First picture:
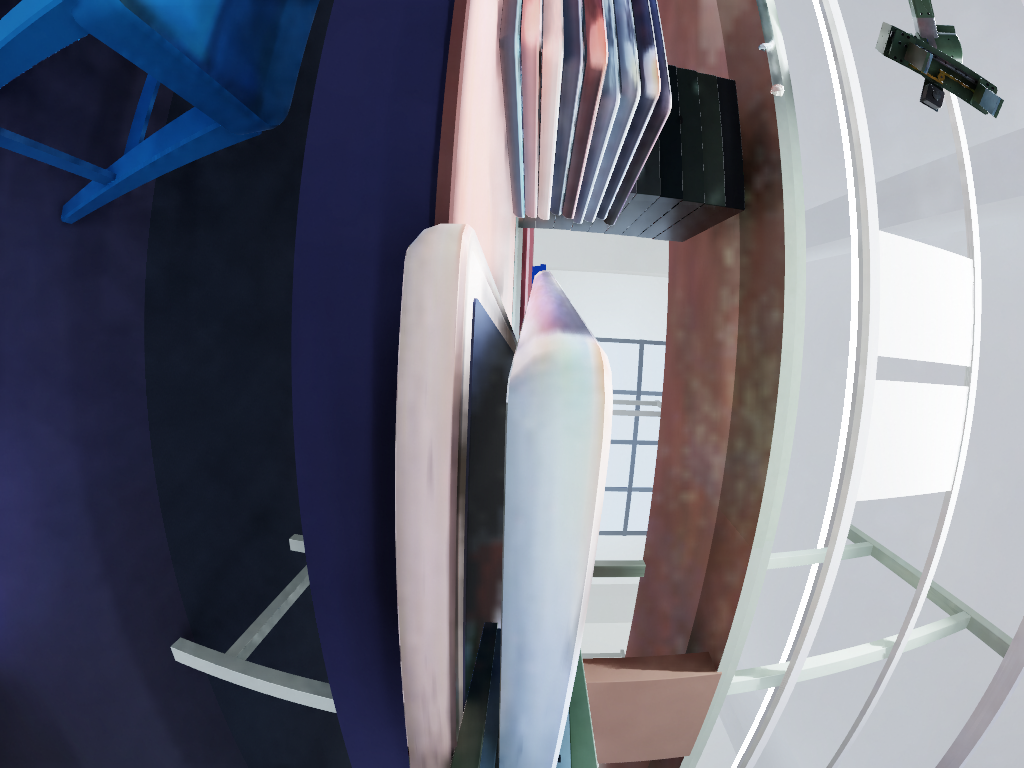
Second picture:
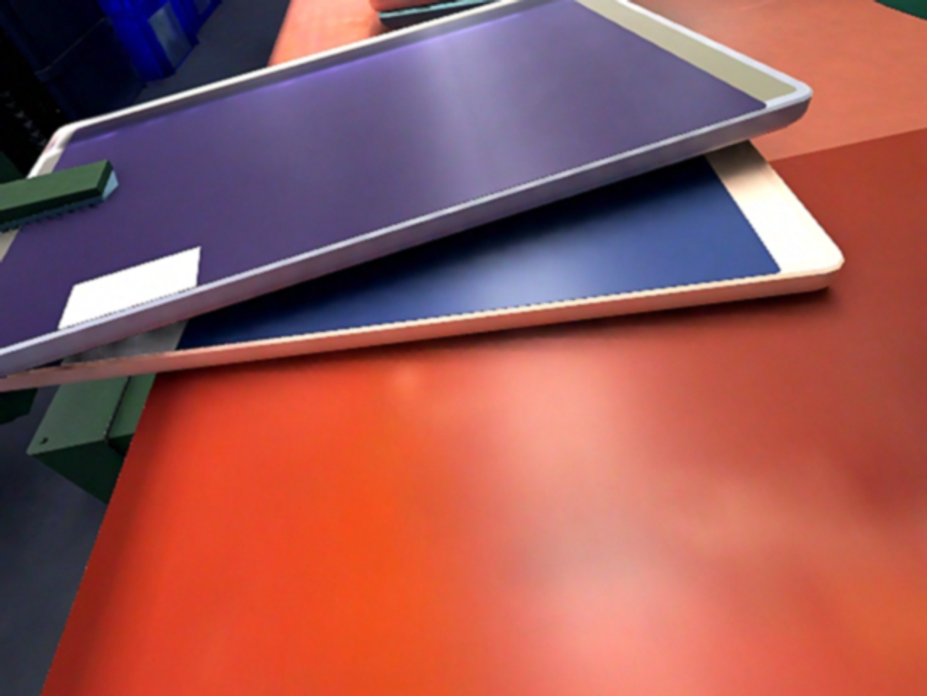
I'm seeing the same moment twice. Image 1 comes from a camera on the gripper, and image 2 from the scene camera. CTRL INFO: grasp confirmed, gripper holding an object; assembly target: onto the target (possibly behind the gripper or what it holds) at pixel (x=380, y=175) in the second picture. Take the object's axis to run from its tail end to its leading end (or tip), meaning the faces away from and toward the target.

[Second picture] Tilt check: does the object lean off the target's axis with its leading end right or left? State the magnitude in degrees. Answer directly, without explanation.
0 degrees
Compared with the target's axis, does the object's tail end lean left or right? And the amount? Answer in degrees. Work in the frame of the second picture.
0 degrees
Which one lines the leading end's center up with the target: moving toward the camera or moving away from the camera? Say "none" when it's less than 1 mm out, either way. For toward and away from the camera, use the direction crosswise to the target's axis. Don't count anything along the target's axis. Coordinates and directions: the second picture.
toward
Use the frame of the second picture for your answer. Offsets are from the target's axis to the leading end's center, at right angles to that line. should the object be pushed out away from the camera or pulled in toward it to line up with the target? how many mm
pulled in toward the camera, 18.0 mm
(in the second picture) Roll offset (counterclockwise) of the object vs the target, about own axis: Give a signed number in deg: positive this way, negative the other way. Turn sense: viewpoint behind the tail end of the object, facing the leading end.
+15
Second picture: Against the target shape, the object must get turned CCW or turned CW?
CW
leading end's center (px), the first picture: [523, 481]
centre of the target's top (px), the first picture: [503, 509]
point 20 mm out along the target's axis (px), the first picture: [543, 511]
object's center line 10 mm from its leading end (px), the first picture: [545, 482]
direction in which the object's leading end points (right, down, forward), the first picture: [-1.00, -0.04, 0.05]
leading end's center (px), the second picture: [360, 139]
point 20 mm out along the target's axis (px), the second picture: [366, 130]
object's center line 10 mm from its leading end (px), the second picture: [352, 116]
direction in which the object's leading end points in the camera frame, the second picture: [0.16, 0.66, 0.74]
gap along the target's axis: 9.5 mm
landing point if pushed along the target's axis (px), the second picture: [366, 159]
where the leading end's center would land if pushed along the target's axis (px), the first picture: [503, 480]
